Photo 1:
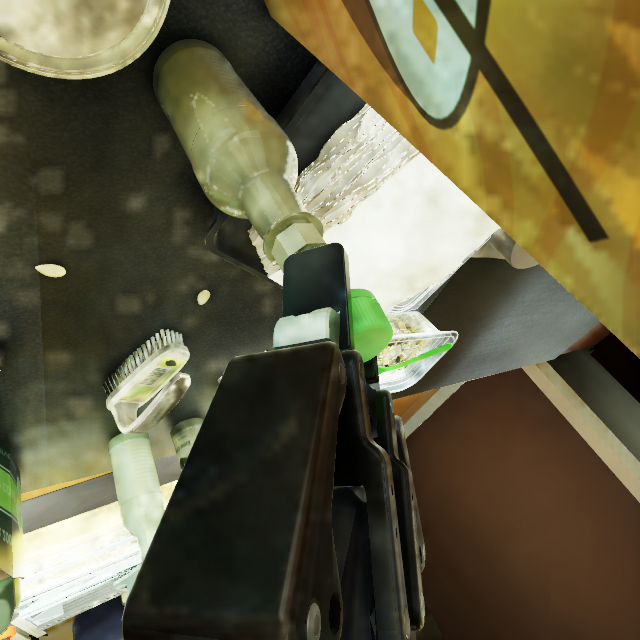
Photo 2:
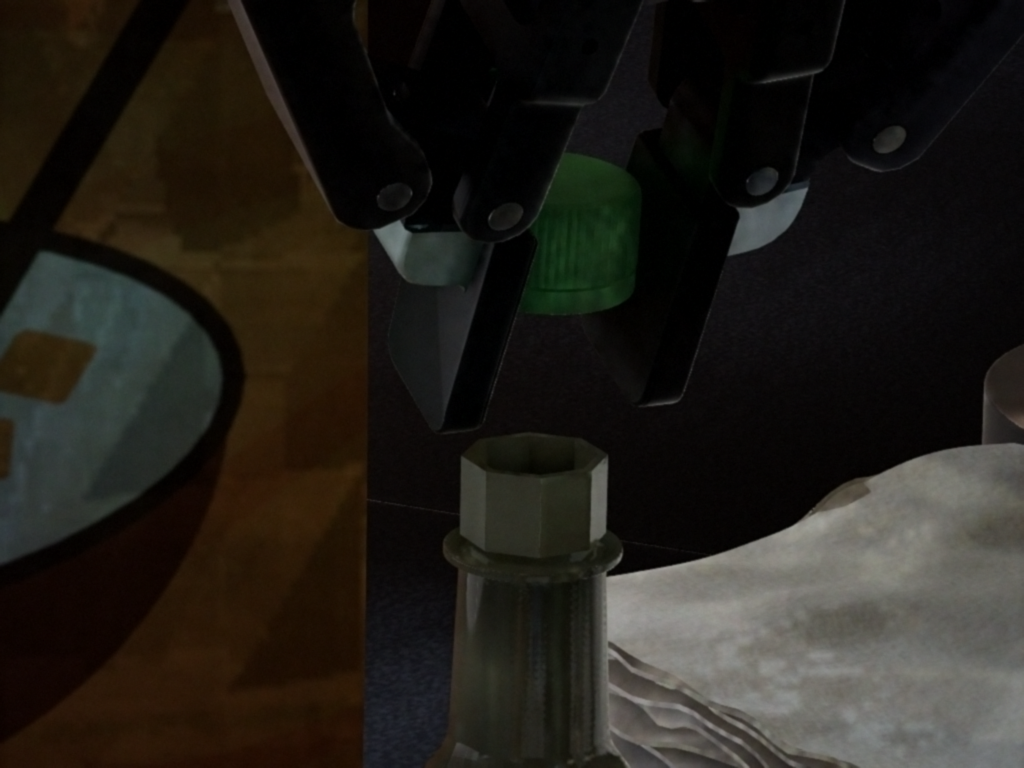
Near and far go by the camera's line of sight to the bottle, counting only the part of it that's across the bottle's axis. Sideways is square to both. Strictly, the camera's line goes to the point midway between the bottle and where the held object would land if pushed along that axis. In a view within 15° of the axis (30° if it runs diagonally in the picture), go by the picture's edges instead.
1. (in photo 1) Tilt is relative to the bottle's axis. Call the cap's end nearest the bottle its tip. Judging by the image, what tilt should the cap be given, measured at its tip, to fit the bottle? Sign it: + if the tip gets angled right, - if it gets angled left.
-5.7°
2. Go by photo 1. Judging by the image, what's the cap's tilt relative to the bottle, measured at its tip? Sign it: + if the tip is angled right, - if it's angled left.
5.7°
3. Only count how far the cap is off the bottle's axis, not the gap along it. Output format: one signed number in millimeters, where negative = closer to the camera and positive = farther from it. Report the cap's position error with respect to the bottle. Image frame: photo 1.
0.9
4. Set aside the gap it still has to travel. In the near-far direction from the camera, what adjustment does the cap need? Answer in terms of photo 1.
Move it nearer the camera.
